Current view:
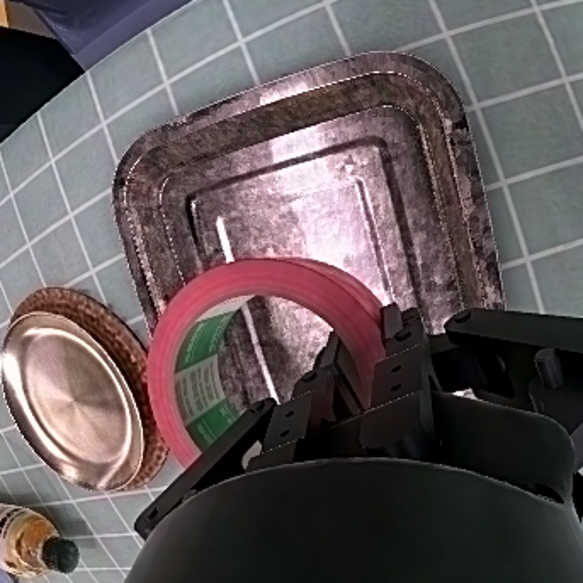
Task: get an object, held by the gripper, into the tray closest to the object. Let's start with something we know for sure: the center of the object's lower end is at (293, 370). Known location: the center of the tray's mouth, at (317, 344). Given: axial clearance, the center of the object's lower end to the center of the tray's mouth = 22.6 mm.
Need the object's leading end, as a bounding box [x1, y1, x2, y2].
[194, 256, 405, 471]

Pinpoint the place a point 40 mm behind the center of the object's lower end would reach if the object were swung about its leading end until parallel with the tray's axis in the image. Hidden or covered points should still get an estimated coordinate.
(265, 410)

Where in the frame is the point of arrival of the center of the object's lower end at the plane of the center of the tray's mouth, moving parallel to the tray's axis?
(306, 352)

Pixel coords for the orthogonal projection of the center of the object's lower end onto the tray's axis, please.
(305, 361)

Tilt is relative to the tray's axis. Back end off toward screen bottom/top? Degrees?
Toward screen top, 9°

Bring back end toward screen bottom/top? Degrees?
Toward screen bottom, 9°

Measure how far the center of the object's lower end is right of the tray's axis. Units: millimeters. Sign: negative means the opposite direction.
-5.7

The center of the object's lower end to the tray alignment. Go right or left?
Right

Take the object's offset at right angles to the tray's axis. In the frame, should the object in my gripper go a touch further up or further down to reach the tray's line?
up

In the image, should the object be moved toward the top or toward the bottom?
Top
